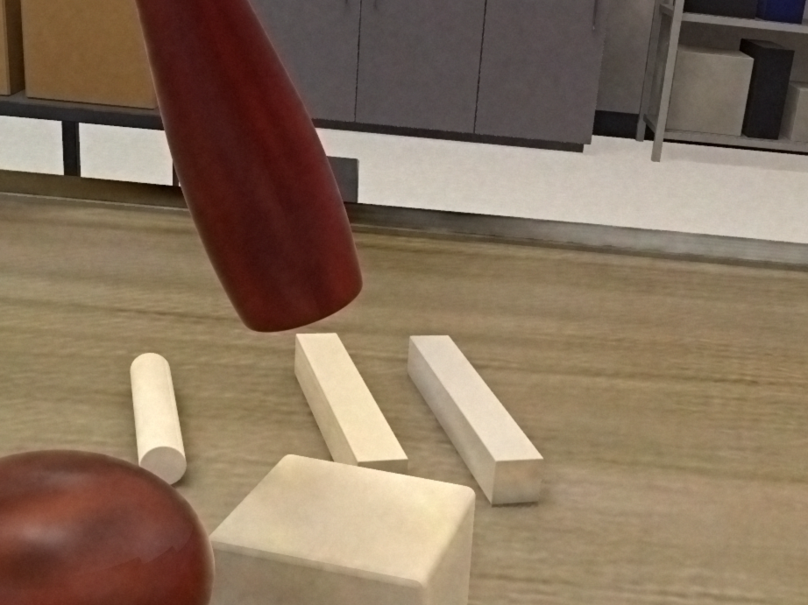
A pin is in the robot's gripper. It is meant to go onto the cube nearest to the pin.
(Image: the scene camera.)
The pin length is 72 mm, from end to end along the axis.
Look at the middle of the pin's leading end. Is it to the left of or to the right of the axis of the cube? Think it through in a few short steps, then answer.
Bottom at (304, 305), cube at (348, 509)
Gap along the axis ≈ 26.2 mm
Pushed straight on, it lands at (298, 480)
Its miss has a component of 52.2 px to the left
Scale that way ≈ 7.25 px/mm
Offset = 52.2 / 7.25 = 7.2 mm
Answer: Left

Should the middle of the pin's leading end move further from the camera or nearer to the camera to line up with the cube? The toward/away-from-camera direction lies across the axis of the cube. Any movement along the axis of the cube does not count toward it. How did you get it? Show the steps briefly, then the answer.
Bottom at (304, 305), cube at (348, 509)
Gap along the axis ≈ 26.2 mm
Pushed straight on, it lands at (298, 480)
Its miss has a component of 27.4 px further from the camera
Scale that way ≈ 3.32 px/mm
Offset = 27.4 / 3.32 = 8.3 mm
Answer: Nearer

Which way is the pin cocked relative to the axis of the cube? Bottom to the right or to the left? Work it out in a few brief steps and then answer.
Bottom at (304, 305)
30 mm back along its center line: (221, 86)
If it were straight, that would be at (313, 75)
The difference has a component of 90.4 px to the left
At about 8.31 px/mm, that's 90.4 / 8.31 = 10.9 mm
Its upper end leans asin(10.9 / 30) = 21° that way, so its bottom points to the right
Answer: Right

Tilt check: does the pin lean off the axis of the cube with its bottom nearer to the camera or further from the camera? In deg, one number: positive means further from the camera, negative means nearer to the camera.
+3

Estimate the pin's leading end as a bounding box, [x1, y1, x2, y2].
[243, 276, 365, 335]

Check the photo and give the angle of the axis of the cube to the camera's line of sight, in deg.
62

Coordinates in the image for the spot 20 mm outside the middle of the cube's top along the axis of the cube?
(356, 373)

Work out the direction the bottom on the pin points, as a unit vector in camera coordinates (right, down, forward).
[0.26, 0.85, 0.46]
